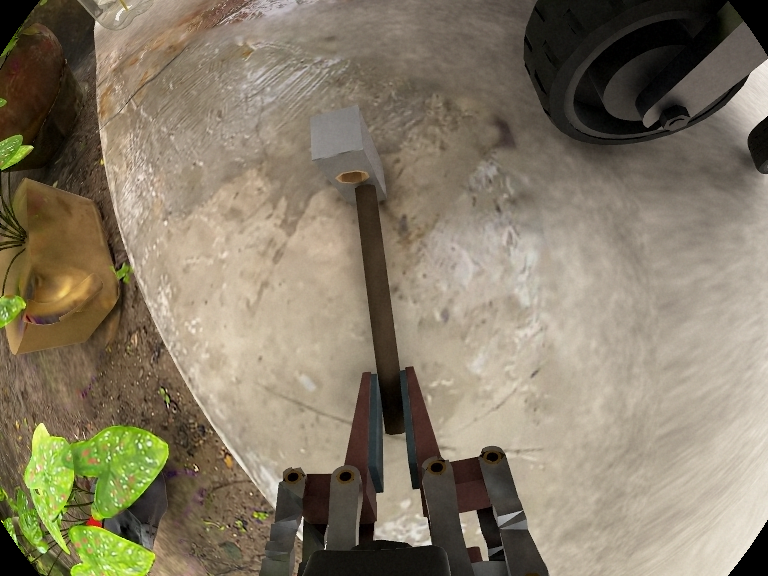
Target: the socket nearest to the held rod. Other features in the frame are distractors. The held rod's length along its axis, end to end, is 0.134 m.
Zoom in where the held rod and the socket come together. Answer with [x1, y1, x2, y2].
[310, 120, 430, 240]
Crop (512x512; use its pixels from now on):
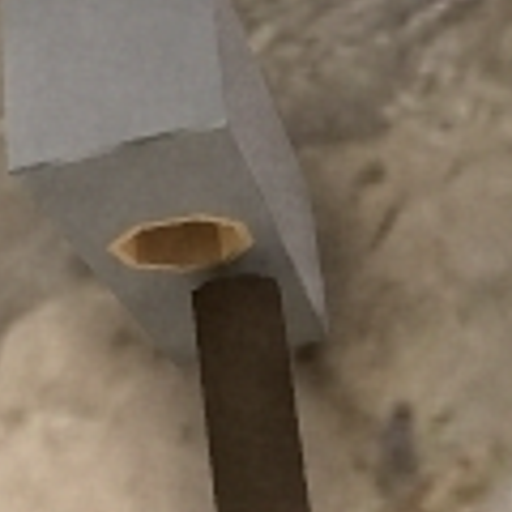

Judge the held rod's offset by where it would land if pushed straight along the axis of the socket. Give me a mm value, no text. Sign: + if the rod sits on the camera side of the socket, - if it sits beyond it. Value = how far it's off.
-9.1

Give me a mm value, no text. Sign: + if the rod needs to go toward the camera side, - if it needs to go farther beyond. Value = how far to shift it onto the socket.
9.1

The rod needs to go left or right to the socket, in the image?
Left

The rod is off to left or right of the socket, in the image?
Right

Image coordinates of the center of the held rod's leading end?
(236, 290)

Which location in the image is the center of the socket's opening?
(181, 245)

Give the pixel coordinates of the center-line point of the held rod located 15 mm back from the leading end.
(249, 396)

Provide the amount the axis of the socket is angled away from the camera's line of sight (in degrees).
64

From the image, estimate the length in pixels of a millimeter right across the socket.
8.1

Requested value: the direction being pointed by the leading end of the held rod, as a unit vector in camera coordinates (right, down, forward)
[-0.13, -0.99, 0.09]

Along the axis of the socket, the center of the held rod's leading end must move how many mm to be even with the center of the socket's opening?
3.1 mm

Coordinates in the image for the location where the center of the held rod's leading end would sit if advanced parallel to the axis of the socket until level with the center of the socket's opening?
(233, 269)
